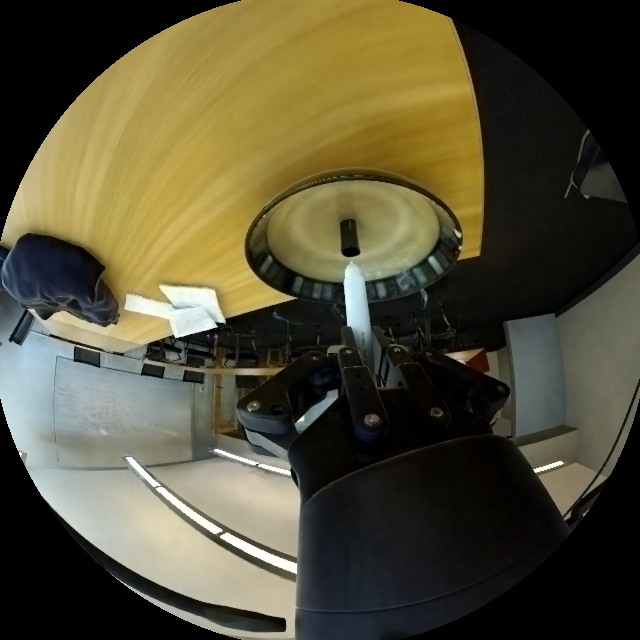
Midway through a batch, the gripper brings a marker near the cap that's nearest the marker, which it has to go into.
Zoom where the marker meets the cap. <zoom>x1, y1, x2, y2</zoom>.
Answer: <zoom>310, 220, 410, 320</zoom>
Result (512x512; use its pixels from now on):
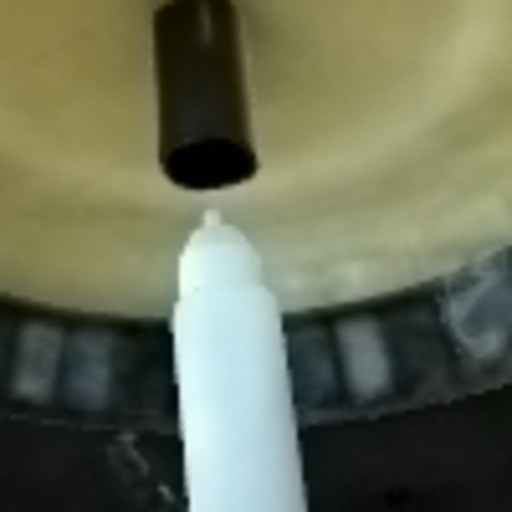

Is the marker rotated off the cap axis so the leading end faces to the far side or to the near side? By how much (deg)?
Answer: 12° to the far side
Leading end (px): x=211, y=213
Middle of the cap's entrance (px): x=208, y=163
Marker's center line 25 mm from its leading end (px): x=225, y=318
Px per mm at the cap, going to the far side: 3.0
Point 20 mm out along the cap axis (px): x=216, y=256
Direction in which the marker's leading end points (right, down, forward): [-0.01, -0.87, 0.49]
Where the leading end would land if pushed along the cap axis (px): x=209, y=176
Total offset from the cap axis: 4.2 mm
